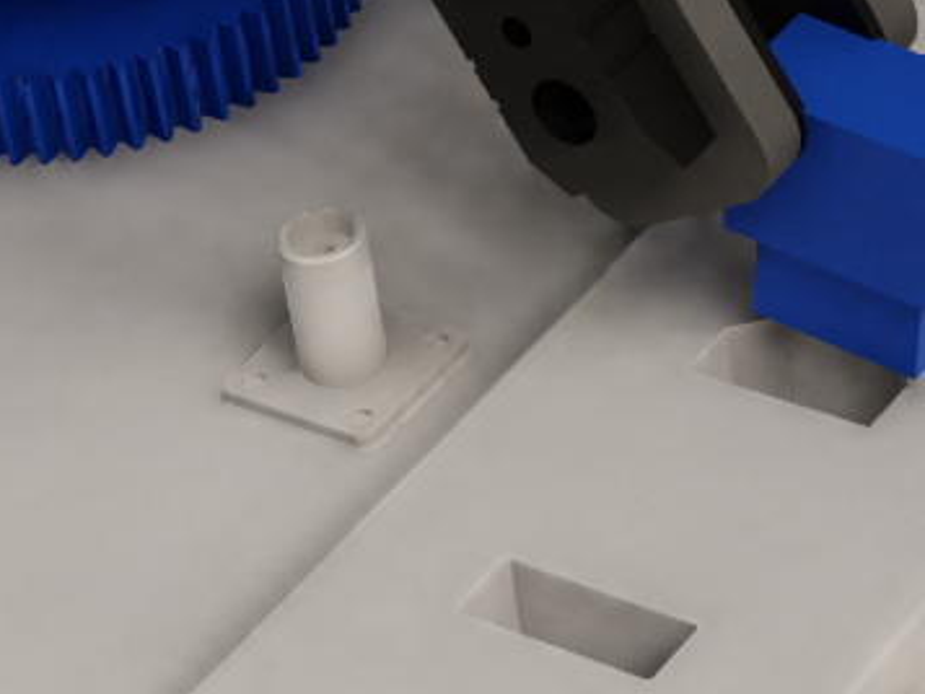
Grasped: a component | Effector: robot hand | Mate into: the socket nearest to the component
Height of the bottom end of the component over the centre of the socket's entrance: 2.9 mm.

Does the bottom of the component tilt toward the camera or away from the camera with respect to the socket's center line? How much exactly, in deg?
Away, 4.1°
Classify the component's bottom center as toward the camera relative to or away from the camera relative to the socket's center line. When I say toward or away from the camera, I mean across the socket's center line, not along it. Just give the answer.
Away
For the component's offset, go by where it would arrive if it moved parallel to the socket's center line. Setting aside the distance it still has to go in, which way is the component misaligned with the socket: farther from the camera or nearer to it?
Farther
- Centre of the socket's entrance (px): [806, 364]
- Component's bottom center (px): [856, 320]
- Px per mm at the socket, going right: 11.4
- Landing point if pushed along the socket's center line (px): [858, 345]
